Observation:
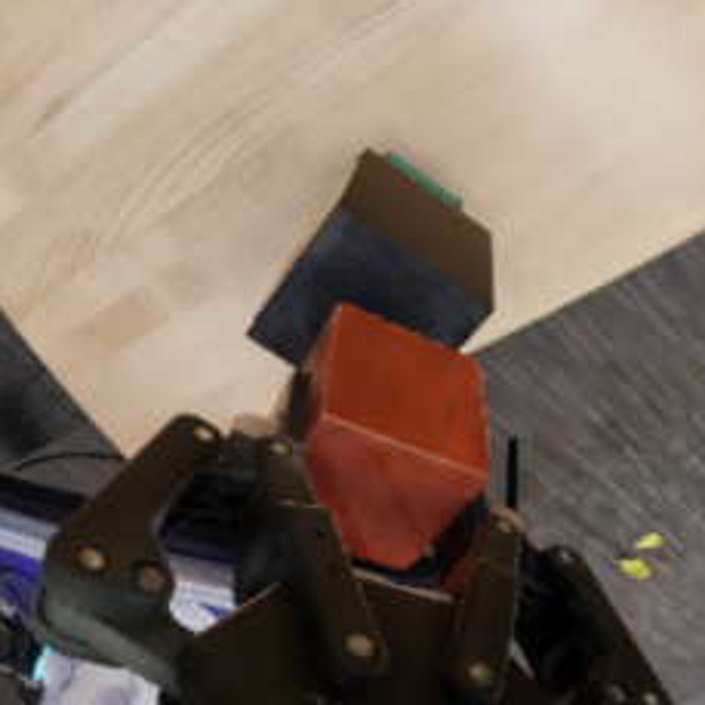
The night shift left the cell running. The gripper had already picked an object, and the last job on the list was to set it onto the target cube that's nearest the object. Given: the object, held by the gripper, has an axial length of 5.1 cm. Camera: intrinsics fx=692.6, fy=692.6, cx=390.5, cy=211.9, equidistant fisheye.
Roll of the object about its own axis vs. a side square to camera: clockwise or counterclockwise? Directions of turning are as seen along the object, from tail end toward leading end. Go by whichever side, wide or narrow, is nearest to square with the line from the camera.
clockwise
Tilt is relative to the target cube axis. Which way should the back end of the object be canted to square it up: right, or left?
It should be canted left.
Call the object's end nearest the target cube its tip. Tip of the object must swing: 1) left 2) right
2
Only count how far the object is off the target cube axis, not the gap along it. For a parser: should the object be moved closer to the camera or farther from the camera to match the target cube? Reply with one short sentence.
It should be moved closer to the camera.
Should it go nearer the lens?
Yes
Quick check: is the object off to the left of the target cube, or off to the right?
It's off to the right.
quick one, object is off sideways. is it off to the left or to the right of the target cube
to the right
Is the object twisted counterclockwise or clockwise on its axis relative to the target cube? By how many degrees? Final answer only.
8 deg counterclockwise
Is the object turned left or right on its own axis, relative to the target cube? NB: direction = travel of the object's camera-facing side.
left
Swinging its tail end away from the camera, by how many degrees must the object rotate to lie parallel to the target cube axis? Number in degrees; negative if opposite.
-3
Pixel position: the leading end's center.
(377, 384)
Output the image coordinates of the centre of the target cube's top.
(364, 324)
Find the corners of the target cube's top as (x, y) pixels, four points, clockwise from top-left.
(336, 202), (496, 310), (388, 427), (242, 336)
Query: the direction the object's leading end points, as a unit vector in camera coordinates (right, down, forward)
[0.03, -0.43, 0.90]
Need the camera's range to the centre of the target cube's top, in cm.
24.7 cm
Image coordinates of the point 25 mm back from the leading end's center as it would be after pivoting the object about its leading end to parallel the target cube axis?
(366, 432)
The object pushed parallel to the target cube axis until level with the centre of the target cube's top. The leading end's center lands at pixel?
(386, 343)
